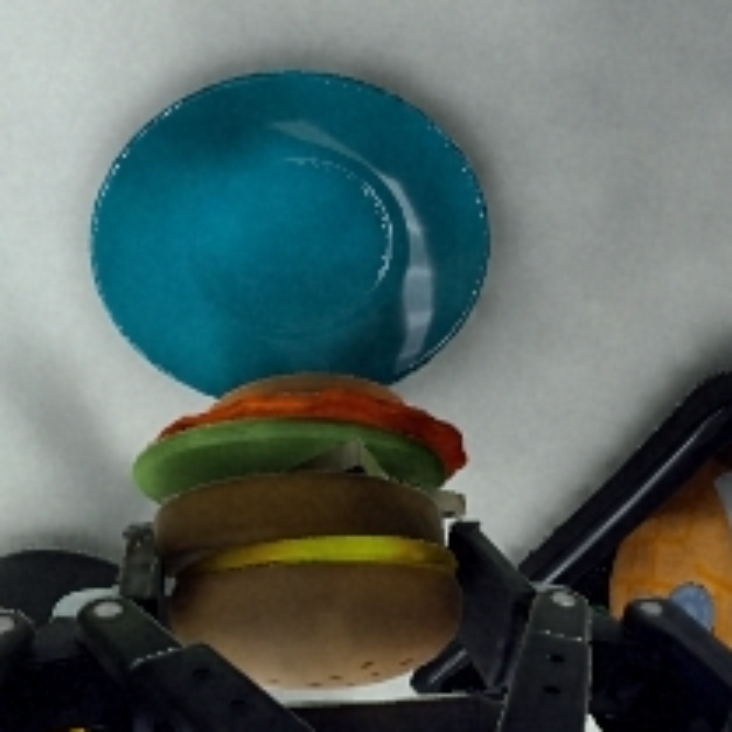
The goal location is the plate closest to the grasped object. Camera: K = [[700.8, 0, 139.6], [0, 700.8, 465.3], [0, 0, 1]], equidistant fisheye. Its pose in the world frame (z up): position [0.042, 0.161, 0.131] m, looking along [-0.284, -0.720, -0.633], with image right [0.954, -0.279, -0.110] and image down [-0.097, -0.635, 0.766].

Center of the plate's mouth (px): (291, 267)
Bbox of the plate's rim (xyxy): [99, 86, 478, 403]
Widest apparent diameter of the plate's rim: 379 px
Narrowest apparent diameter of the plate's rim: 316 px
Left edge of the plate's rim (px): (104, 286)
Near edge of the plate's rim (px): (268, 85)
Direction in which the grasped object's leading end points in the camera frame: [0.03, -0.94, 0.34]
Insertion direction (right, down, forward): [0.11, -0.77, 0.63]
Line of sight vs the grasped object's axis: 66°
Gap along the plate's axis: 22 mm
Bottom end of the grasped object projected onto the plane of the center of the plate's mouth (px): (301, 357)
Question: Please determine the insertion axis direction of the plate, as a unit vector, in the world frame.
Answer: [0.00, 0.00, -1.00]
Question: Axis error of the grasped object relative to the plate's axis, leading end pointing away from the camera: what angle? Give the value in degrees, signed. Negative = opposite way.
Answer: -20
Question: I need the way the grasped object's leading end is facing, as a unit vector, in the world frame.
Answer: [0.03, 0.34, -0.94]
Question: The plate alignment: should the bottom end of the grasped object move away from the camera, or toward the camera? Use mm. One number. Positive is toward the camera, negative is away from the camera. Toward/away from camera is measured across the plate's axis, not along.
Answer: +30
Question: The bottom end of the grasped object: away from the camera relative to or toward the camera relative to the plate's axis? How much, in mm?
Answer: Away, 30 mm
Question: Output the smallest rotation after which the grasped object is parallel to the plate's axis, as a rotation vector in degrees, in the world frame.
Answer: [-20, 2, 0]
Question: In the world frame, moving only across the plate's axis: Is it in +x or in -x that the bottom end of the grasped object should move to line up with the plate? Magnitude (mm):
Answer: +x, 1 mm
